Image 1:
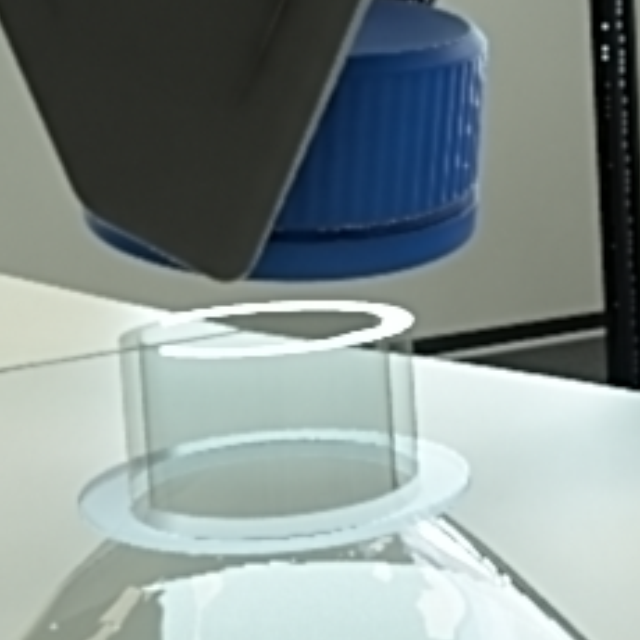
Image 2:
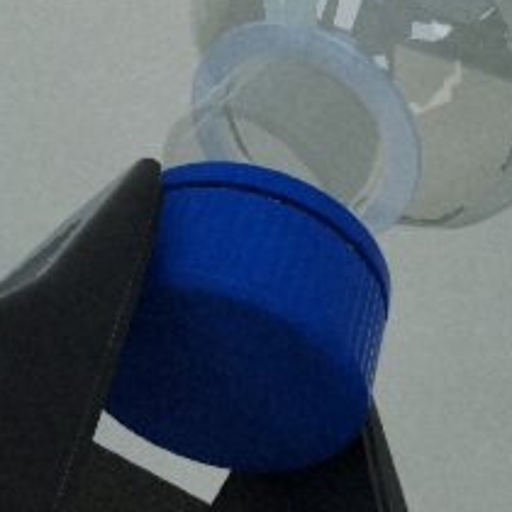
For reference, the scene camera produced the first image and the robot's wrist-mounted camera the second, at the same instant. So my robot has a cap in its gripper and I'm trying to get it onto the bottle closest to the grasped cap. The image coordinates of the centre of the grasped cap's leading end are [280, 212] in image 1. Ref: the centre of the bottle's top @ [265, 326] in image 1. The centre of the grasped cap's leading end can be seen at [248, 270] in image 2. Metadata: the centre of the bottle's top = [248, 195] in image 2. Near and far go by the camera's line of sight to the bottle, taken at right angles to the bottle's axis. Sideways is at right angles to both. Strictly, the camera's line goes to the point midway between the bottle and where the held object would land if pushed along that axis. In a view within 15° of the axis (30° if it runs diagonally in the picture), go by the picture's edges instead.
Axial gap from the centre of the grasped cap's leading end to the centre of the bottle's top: 10 mm
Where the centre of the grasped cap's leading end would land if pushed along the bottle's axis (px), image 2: [290, 219]
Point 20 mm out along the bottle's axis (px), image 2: [148, 307]
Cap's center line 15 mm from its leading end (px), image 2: [208, 387]
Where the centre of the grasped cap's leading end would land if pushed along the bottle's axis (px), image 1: [288, 335]

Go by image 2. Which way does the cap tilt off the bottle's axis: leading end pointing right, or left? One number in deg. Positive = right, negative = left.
-15
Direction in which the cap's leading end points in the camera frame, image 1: [-0.04, 0.95, 0.31]

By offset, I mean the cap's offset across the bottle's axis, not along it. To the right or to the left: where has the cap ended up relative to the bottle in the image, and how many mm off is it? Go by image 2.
To the right, 5 mm

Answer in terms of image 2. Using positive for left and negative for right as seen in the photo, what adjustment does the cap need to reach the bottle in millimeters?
+5 mm
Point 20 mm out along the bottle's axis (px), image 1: [249, 81]
